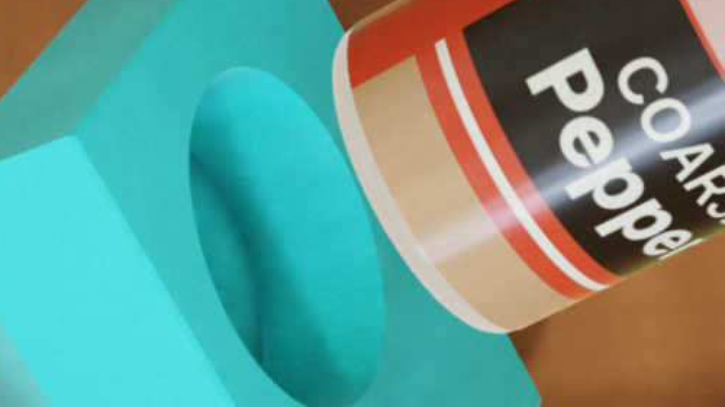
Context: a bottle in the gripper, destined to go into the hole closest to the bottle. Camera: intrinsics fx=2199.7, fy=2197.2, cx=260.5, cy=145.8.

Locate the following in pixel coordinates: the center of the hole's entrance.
[292, 236]
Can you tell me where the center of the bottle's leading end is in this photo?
[418, 185]
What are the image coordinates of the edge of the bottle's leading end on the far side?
[466, 172]
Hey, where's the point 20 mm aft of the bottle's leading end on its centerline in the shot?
[530, 127]
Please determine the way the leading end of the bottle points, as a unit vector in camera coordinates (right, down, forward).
[-0.81, 0.45, 0.37]
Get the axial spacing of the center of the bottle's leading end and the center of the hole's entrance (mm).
24.8
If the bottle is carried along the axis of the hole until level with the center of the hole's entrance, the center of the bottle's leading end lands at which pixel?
[283, 230]
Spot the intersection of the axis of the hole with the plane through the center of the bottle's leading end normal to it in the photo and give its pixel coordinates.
[426, 192]
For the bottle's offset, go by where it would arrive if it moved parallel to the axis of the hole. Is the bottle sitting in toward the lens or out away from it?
in
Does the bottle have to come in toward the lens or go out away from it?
out
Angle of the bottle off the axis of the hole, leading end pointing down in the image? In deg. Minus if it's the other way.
9
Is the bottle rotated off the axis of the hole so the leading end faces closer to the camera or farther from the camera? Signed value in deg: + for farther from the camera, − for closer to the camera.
-5
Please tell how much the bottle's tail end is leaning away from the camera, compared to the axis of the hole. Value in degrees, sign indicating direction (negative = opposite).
5
